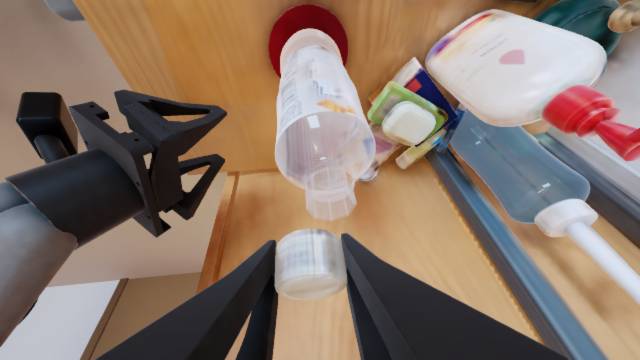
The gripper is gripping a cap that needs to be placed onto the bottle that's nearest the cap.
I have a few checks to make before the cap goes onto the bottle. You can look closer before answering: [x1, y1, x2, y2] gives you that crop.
[220, 170, 370, 320]
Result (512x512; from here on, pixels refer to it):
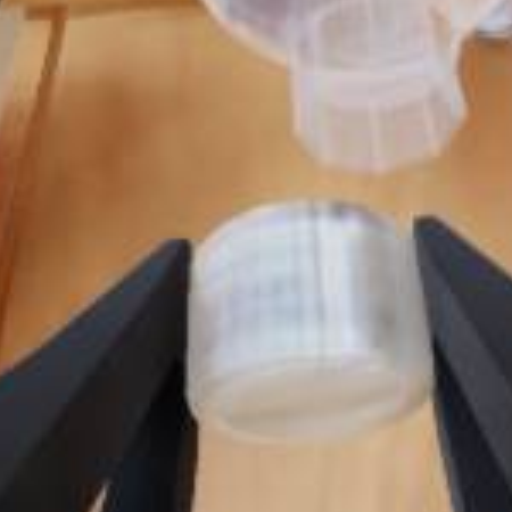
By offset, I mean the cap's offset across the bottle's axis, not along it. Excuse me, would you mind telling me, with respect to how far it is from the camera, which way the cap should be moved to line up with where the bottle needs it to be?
Nearer the camera
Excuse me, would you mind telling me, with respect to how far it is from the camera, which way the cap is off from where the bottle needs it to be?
Too far from the camera
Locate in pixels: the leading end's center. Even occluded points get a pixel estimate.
(304, 254)
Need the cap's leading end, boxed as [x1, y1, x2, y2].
[200, 195, 406, 302]
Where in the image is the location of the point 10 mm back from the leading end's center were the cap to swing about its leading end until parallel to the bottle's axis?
(308, 327)
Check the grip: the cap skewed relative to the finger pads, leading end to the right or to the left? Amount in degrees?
left, 1°
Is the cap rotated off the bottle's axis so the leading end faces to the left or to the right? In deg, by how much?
0°
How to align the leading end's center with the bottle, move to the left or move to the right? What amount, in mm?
right, 12.1 mm
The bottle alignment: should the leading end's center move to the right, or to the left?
right
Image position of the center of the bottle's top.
(380, 125)
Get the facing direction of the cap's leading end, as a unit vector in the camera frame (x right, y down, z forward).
[-0.09, -0.71, 0.70]
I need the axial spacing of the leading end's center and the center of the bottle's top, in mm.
15.0 mm
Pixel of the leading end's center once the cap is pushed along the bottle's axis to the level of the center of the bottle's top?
(298, 160)
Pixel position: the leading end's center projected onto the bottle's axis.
(395, 220)
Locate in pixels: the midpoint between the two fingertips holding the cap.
(306, 267)
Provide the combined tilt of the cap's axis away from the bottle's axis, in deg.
0°
